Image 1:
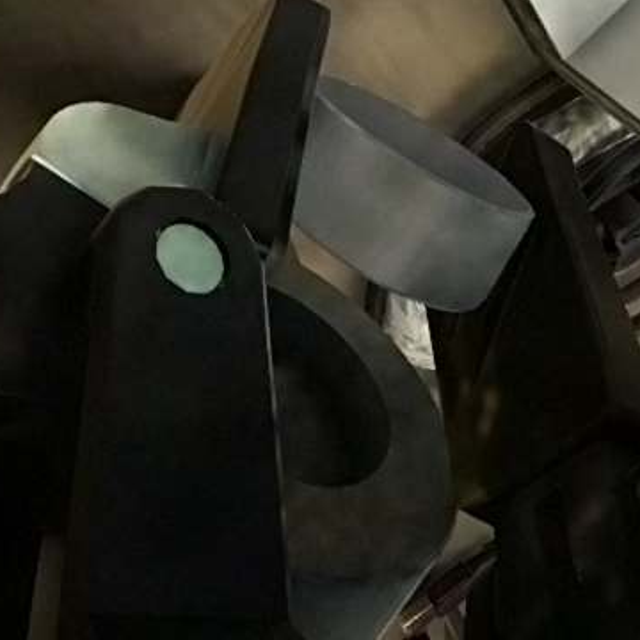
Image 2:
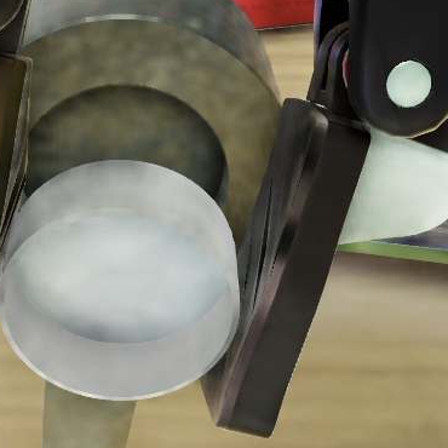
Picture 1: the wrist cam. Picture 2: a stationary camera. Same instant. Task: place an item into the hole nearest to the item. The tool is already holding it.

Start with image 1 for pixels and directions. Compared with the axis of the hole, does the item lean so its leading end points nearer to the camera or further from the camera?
nearer
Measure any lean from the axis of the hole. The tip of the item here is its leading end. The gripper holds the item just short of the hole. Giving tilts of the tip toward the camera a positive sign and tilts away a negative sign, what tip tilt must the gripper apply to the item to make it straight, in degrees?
-7°
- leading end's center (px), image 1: (365, 232)
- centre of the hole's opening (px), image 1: (278, 368)
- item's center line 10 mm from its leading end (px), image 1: (412, 151)
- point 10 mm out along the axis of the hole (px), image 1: (324, 296)
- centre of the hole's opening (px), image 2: (121, 184)
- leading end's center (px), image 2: (121, 252)
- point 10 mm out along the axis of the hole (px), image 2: (122, 218)
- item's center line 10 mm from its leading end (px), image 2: (119, 302)
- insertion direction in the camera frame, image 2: [-0.02, -0.45, 0.89]
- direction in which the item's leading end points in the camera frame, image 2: [0.02, -0.55, 0.83]
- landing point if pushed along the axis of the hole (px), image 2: (120, 185)
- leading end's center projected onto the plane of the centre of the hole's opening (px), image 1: (278, 366)
